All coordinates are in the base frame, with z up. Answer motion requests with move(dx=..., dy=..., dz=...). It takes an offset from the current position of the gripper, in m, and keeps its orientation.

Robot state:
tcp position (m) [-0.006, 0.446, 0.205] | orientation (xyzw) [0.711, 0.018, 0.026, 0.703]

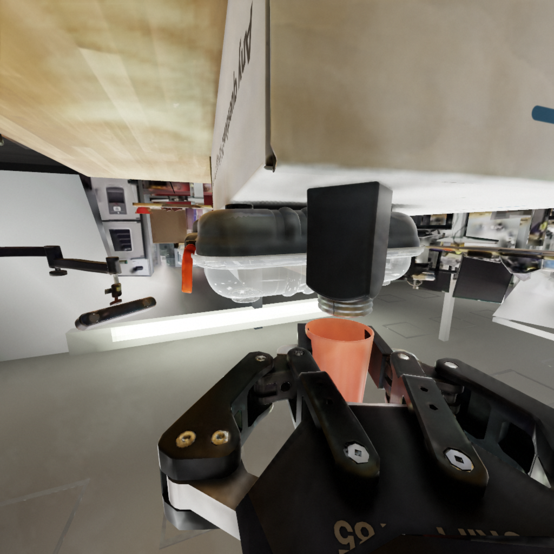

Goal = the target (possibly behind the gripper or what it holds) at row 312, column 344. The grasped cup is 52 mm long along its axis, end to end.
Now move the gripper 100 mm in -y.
move(dx=0.000, dy=-0.100, dz=0.000)
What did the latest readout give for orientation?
[0.711, 0.018, 0.026, 0.703]
